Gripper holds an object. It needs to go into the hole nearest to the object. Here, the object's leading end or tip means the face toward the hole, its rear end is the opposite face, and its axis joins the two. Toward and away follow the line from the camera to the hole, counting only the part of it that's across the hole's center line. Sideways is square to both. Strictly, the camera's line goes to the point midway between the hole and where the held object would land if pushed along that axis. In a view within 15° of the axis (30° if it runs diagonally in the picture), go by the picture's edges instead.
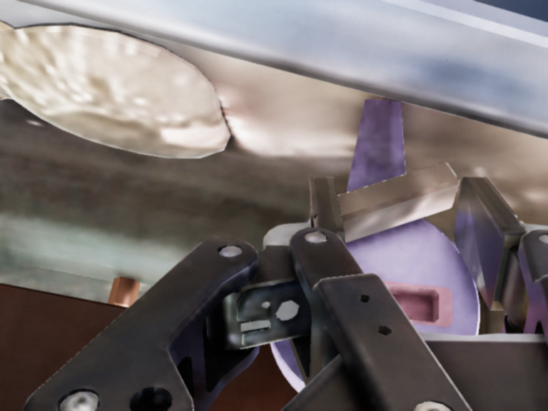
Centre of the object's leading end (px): (390, 216)
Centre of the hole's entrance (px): (370, 298)
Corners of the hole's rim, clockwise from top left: (304, 275), (439, 290), (438, 323), (300, 306)
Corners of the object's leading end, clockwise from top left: (326, 223), (439, 187), (454, 209), (337, 247)
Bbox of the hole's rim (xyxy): [300, 275, 439, 323]
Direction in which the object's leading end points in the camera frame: [0.04, 0.58, 0.81]
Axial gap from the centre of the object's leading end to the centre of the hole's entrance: 4 mm
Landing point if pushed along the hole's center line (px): (388, 221)
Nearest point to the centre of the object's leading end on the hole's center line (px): (371, 294)
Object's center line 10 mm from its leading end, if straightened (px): (394, 201)
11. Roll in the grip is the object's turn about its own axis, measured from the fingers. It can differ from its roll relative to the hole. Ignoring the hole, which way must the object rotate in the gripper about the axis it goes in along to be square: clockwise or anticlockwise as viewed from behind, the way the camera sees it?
clockwise
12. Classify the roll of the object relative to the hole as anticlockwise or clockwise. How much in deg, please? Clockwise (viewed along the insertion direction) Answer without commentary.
Anticlockwise, 28°
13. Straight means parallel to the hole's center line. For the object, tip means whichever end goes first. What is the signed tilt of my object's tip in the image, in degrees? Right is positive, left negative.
3°
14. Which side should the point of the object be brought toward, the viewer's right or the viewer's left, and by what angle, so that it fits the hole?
The viewer's left, 3°
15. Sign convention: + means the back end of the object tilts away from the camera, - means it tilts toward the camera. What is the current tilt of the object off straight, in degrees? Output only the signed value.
+9
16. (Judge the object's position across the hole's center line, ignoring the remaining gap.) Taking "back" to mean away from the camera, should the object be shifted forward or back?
forward
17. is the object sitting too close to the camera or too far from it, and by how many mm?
too far from the camera, 25 mm
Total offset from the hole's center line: 26 mm
